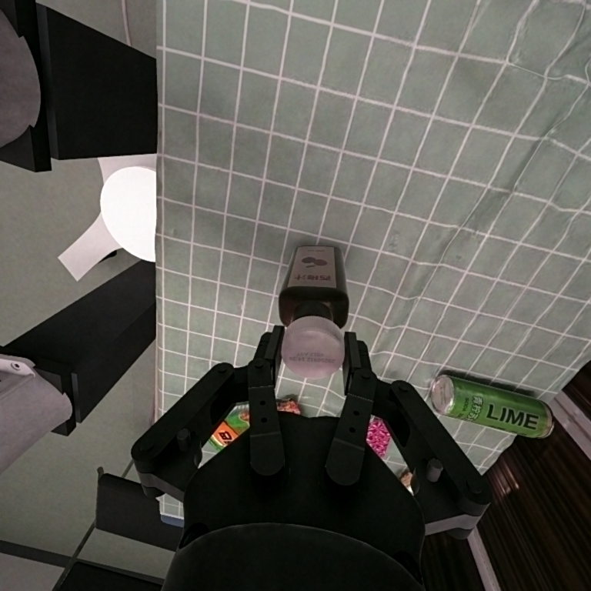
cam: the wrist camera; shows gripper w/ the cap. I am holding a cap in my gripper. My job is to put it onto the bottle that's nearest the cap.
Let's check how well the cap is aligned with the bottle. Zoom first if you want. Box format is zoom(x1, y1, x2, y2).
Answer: zoom(230, 260, 360, 390)
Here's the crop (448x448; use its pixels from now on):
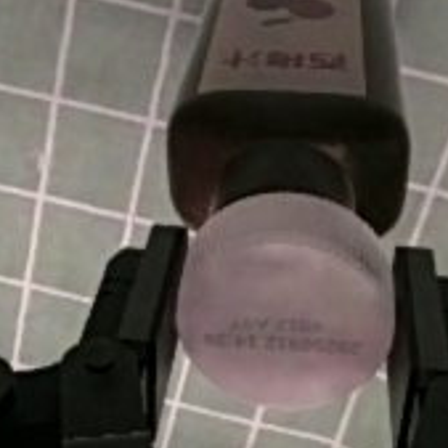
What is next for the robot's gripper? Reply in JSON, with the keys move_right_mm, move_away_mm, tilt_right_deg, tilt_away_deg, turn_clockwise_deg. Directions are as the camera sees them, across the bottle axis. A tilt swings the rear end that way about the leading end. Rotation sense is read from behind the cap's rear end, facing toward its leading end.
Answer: {"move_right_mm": -2.2, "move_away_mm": 10.0, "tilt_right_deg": 0, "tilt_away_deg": 0, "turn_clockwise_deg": 0}
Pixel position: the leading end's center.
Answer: (287, 280)
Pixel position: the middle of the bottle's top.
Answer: (279, 252)
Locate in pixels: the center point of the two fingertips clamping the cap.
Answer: (286, 290)
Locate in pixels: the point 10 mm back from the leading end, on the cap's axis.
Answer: (284, 312)
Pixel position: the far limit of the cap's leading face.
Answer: (280, 360)
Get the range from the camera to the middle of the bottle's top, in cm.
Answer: 22.7 cm
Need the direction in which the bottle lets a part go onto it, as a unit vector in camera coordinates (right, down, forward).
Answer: [0.10, -0.47, 0.88]
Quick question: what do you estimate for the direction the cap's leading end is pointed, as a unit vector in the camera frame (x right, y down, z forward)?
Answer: [0.10, -0.46, 0.88]
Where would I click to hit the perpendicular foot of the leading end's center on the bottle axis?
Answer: (273, 318)
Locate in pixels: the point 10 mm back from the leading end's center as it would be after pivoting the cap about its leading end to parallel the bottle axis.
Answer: (284, 312)
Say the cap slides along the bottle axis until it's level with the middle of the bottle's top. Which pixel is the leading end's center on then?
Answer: (292, 215)
